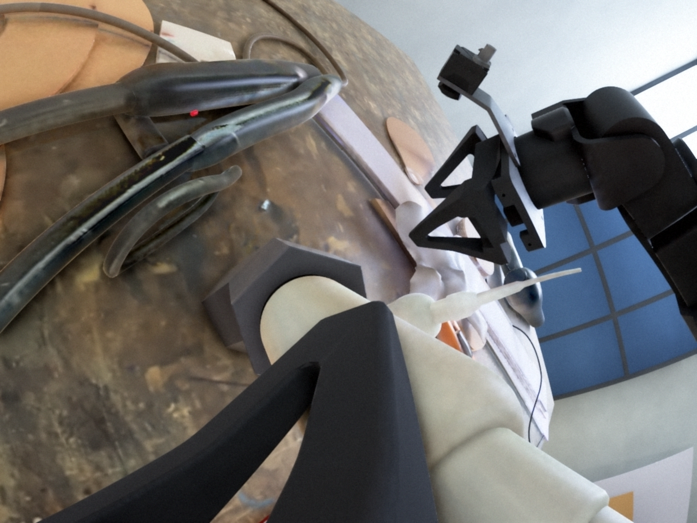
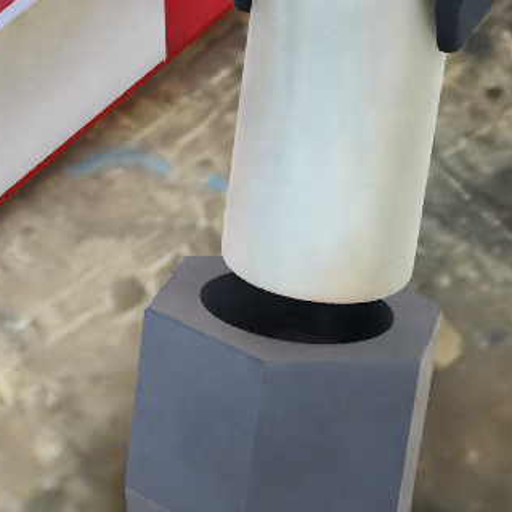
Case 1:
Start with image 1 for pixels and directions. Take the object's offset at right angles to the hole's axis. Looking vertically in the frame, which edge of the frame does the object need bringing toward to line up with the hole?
The bottom edge
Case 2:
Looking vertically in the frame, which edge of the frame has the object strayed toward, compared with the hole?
The top edge
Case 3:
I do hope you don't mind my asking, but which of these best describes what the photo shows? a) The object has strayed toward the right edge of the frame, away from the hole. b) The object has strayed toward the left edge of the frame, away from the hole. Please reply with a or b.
b
